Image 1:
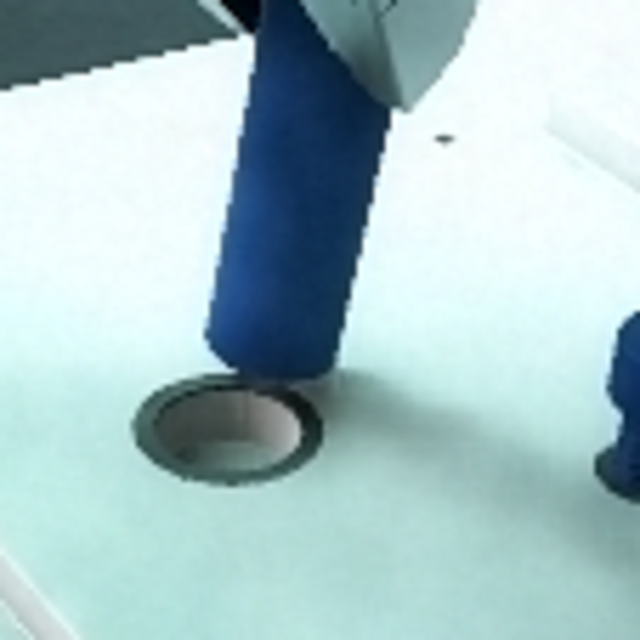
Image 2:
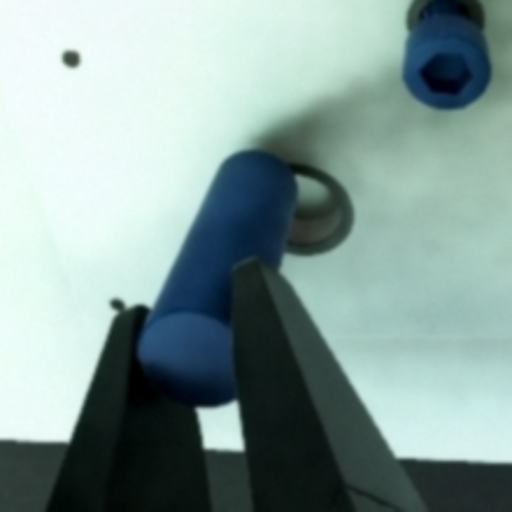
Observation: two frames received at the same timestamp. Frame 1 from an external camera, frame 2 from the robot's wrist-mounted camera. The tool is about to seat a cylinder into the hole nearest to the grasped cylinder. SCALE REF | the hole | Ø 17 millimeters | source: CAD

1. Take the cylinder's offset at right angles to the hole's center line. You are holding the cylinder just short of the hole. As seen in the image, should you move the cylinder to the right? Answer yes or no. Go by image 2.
Yes
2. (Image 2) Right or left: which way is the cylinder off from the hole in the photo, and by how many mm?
Left, 8.8 mm
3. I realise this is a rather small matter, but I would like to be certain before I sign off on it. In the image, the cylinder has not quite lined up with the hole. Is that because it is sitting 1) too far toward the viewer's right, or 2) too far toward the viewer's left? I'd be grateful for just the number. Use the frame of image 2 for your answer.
2
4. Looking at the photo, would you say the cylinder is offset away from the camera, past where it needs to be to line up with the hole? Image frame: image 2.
No
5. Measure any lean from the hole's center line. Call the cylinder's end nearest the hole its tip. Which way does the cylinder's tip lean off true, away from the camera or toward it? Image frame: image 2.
Away
